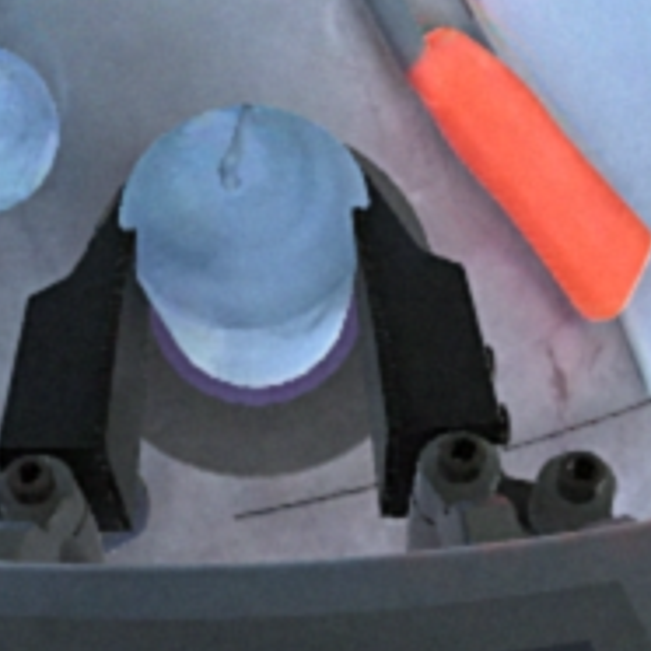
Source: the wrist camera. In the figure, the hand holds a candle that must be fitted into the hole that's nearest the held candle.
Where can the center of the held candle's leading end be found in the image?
[257, 305]
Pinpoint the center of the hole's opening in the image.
[256, 296]
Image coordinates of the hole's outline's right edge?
[347, 291]
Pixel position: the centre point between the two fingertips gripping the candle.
[245, 183]
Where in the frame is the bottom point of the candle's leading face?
[258, 389]
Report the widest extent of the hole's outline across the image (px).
183 px
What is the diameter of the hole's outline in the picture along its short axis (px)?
178 px
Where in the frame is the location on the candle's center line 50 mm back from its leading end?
[238, 176]
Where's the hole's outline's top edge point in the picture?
[253, 207]
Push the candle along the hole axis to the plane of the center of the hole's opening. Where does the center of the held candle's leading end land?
[259, 308]
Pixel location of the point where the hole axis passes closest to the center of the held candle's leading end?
[254, 292]
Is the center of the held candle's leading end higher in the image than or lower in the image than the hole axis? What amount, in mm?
Lower, 2.6 mm
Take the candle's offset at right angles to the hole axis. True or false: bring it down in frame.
False
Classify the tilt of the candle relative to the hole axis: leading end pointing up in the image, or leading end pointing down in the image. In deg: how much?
Down, 14°
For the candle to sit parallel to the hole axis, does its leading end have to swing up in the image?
Yes
